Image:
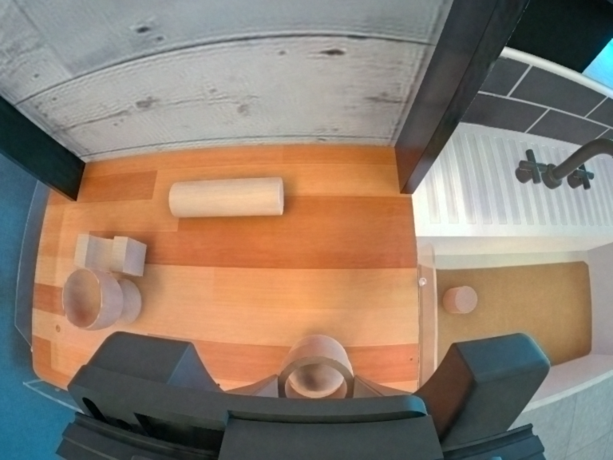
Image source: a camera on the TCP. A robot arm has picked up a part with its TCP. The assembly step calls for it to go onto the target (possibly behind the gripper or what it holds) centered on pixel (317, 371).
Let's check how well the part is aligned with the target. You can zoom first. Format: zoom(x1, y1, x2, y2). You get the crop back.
zoom(260, 330, 370, 440)
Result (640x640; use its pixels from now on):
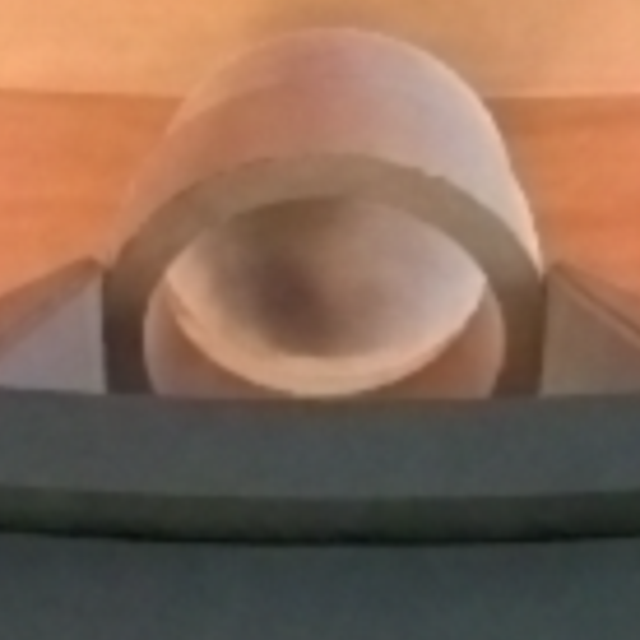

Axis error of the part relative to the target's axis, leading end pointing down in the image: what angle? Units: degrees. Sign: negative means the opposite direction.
-17

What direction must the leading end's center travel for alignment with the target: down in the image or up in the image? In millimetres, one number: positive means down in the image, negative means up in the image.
-0.7
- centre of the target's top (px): (331, 239)
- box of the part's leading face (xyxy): [112, 79, 533, 428]
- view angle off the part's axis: 31°
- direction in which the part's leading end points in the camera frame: [0.03, -0.05, 1.00]
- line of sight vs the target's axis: 13°

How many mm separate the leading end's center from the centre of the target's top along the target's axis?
Can't tell exactly when looking along the axis: roughly 0 to 13 mm. A look from the side would settle it.
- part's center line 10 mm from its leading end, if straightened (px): (323, 288)
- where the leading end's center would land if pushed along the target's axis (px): (323, 245)
